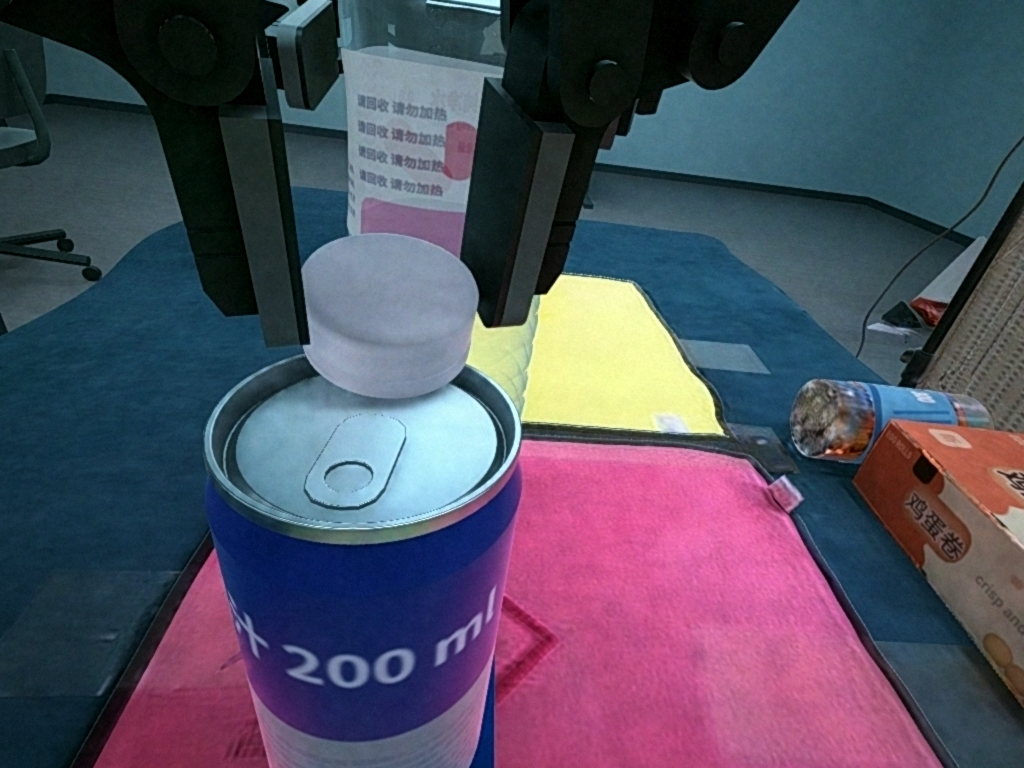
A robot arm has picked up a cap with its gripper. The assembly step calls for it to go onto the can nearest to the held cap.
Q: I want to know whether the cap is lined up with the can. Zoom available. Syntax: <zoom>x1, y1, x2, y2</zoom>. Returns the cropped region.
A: <zoom>50, 70, 580, 600</zoom>
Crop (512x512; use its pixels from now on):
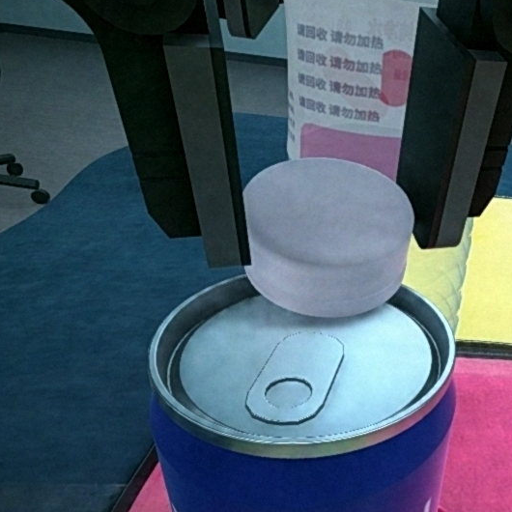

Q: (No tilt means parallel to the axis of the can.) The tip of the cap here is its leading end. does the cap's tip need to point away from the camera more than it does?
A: no

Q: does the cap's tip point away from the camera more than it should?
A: yes

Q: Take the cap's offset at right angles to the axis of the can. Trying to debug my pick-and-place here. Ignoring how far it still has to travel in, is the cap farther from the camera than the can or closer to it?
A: Farther

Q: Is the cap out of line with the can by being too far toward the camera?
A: No

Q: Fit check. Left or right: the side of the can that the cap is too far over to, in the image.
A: Right

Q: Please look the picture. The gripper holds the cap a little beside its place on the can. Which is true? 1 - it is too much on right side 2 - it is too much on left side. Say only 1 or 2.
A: 1

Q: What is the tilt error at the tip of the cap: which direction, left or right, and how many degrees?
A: Left, 2°

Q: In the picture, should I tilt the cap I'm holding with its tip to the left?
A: No

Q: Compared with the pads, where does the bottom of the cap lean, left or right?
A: left
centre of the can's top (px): (312, 345)
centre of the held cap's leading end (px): (327, 260)
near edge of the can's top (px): (311, 436)
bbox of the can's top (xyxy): [177, 284, 433, 435]
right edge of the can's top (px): (431, 342)
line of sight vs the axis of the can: 53 deg
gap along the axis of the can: 5.7 mm
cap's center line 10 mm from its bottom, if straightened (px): (327, 215)
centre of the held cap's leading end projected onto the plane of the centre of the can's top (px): (327, 283)
